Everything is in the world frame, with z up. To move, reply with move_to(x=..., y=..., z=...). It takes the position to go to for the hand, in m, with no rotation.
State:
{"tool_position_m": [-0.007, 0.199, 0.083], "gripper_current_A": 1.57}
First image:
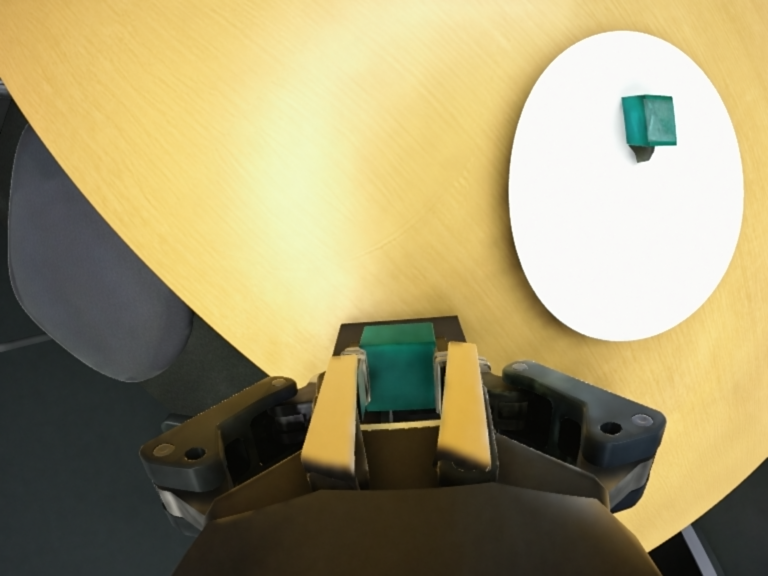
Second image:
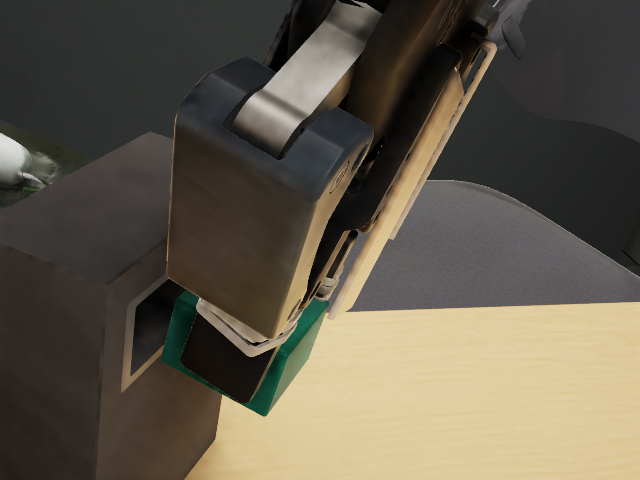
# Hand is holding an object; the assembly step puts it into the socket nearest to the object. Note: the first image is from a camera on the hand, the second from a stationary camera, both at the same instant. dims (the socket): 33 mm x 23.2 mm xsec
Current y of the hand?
0.199
